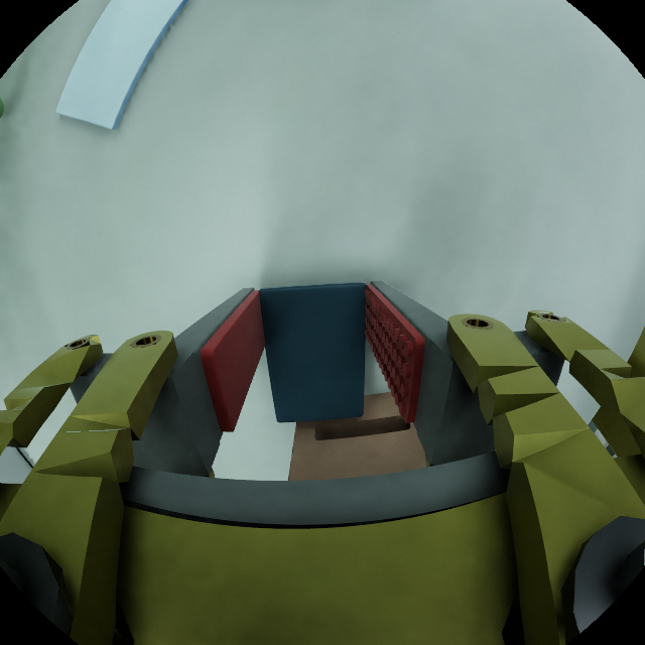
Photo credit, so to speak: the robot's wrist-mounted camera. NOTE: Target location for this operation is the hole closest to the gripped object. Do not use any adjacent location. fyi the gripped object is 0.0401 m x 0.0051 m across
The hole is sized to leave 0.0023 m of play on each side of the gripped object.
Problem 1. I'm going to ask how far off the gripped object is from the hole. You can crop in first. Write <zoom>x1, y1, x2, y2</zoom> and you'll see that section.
<zoom>200, 180, 510, 490</zoom>
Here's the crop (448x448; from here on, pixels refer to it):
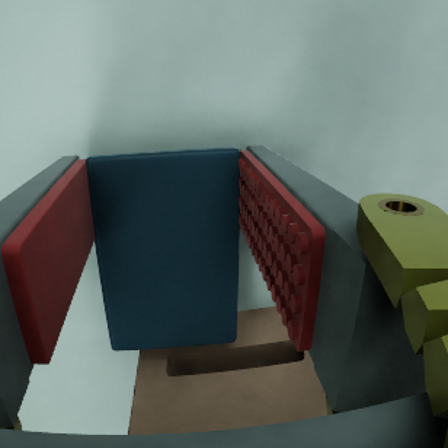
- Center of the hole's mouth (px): [234, 358]
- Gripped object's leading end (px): [174, 344]
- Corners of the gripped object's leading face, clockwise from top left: [112, 343], [234, 334], [237, 343], [111, 353]
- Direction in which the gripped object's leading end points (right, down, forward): [0.05, 0.94, 0.34]
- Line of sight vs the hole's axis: 40.4 degrees
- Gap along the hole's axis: 7 mm
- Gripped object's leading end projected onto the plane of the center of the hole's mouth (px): [177, 357]
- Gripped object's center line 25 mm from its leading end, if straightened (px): [157, 285]

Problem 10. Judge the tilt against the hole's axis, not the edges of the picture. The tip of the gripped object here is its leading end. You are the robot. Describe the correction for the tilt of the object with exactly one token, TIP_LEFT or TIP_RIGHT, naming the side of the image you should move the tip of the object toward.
TIP_RIGHT

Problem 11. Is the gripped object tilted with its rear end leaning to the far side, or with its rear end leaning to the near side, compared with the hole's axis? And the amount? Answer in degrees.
6.3 degrees to the far side

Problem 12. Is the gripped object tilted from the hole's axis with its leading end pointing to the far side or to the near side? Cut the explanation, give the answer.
Near side

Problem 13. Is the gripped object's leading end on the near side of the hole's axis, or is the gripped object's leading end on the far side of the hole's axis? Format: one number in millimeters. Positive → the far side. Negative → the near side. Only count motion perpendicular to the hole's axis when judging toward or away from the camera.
6

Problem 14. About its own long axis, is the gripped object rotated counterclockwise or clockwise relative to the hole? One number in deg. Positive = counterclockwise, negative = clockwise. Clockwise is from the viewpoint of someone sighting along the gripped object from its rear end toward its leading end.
6.7

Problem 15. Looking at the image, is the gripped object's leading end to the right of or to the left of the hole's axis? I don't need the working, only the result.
Left
